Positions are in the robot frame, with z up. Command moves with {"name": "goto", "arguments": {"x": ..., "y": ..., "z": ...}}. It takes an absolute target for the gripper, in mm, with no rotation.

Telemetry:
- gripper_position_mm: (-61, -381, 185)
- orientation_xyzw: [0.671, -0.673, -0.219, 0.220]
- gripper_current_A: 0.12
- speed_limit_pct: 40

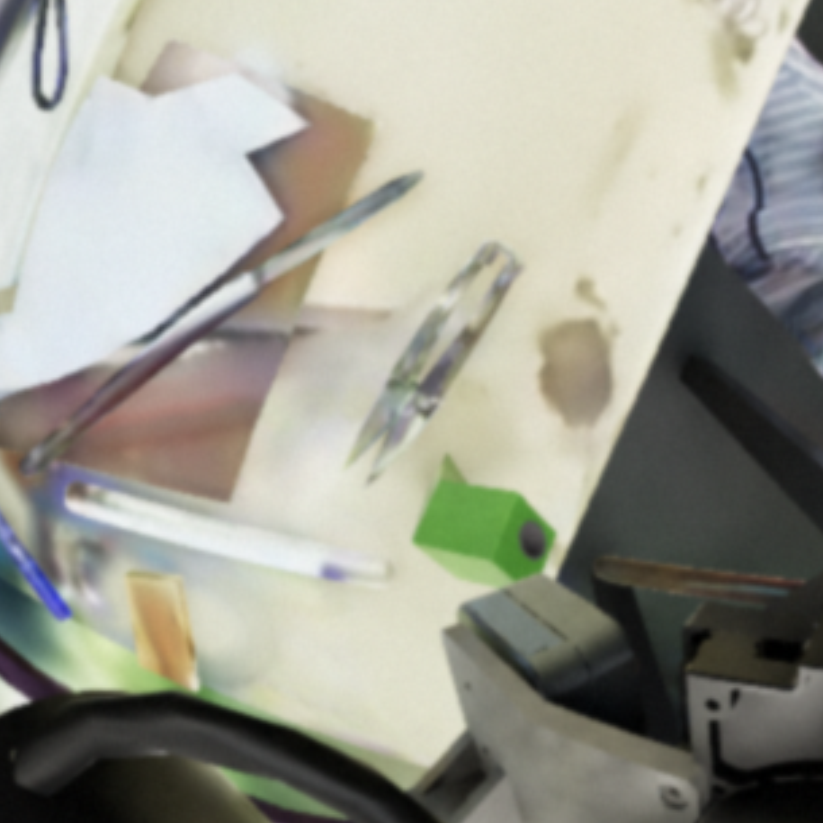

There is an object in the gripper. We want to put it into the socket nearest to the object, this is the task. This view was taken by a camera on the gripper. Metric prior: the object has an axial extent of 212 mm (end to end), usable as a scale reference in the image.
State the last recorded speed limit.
40%
